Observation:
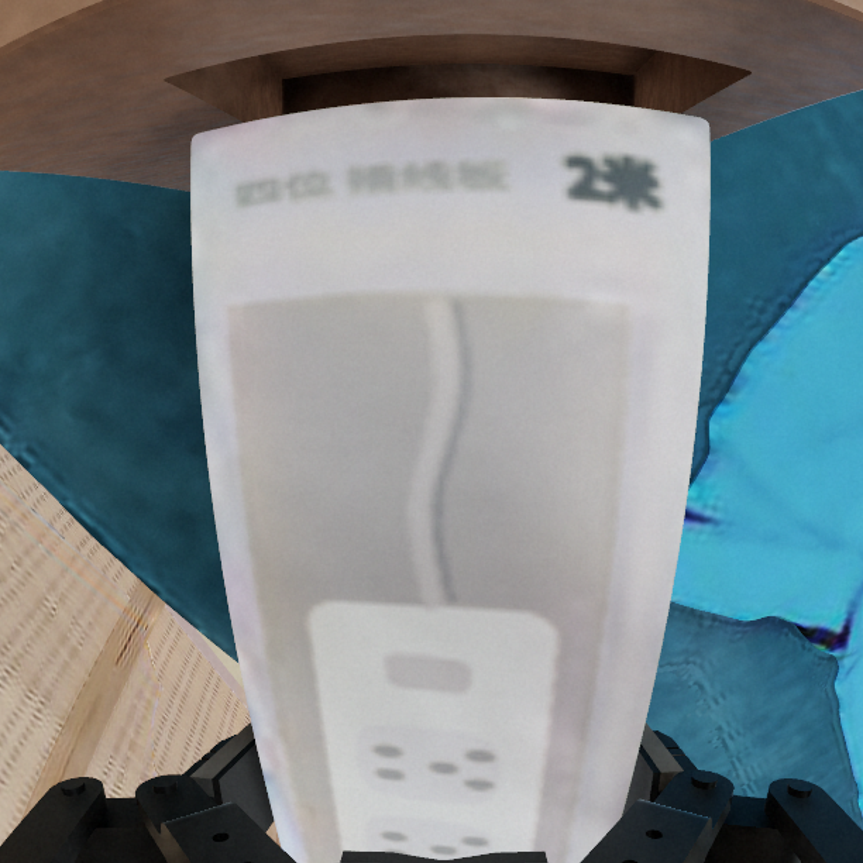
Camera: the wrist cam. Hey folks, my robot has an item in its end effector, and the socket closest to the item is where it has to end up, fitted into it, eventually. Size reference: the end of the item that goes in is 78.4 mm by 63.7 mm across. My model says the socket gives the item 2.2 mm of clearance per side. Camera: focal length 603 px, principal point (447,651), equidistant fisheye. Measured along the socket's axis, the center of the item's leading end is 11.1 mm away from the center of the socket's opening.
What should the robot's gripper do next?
Swing the item's back end 6 deg away from the camera, pivoting on its leading end. Turn it 6 deg clockwise, as seen from its back end. Shift the item 4.7 mm towards the camera. Then guide it straight in.

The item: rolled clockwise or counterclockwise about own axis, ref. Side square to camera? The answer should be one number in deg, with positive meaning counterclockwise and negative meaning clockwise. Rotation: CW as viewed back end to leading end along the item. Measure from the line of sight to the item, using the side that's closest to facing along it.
6
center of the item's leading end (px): (458,152)
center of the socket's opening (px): (458,95)
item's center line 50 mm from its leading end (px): (456,393)
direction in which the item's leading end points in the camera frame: [0.01, -0.87, -0.50]
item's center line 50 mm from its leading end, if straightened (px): (462,389)
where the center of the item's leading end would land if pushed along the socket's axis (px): (457,102)
